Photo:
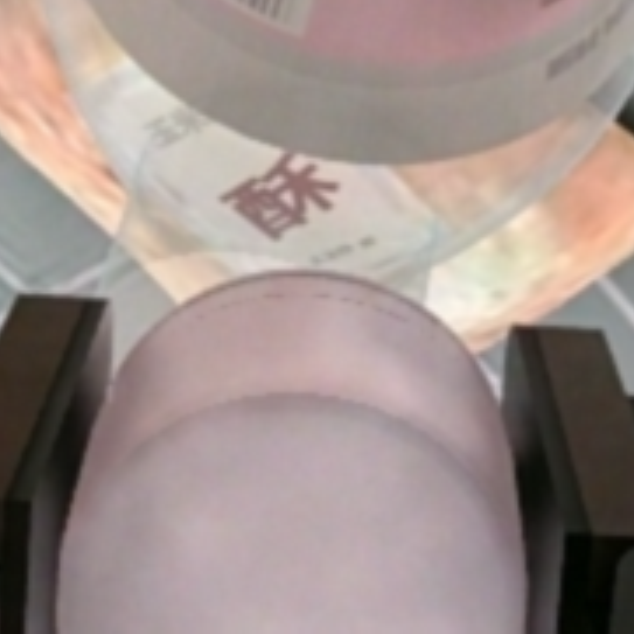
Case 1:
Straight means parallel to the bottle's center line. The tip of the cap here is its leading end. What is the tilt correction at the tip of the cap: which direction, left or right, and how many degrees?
Right, 3.2°

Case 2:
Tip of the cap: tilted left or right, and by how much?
Left by 3.2°

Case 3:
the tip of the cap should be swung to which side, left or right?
right

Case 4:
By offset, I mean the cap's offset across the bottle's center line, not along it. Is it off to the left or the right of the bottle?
right

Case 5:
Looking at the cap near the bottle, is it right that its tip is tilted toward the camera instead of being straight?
No

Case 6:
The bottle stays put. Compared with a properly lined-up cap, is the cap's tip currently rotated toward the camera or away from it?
The tip is rotated 22.2° away from the camera.
